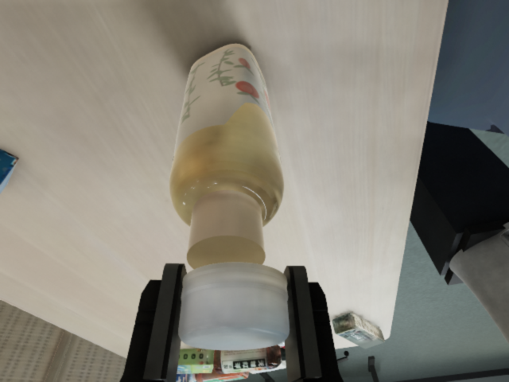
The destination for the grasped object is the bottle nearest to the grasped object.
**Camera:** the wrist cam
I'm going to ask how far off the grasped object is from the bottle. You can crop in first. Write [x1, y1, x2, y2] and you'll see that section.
[140, 172, 350, 382]
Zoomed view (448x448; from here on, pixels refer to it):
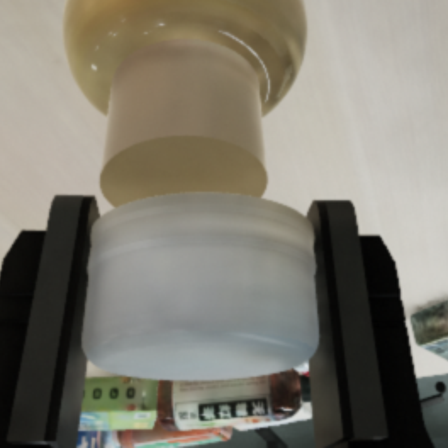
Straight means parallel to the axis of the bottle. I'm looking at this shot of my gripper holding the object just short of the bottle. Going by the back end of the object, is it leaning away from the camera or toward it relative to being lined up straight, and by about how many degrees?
Away from the camera, 8°
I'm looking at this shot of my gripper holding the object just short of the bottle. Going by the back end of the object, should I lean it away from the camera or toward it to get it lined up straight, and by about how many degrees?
Toward the camera, 8°
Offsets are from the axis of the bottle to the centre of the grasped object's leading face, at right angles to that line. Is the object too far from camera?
No
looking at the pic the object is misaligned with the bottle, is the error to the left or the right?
to the right
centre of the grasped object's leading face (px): [203, 236]
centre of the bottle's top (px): [184, 185]
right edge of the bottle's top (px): [268, 184]
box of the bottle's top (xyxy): [99, 135, 268, 226]
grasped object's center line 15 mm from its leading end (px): [202, 323]
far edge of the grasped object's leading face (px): [202, 270]
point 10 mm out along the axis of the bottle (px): [183, 229]
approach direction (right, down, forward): [-0.05, -0.71, 0.70]
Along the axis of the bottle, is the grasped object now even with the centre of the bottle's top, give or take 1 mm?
no
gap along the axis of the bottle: 15.3 mm
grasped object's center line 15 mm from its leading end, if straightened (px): [203, 319]
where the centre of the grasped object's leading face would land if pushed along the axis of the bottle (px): [202, 166]
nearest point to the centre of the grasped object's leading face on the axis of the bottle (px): [183, 254]
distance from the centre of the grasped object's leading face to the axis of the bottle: 7.9 mm
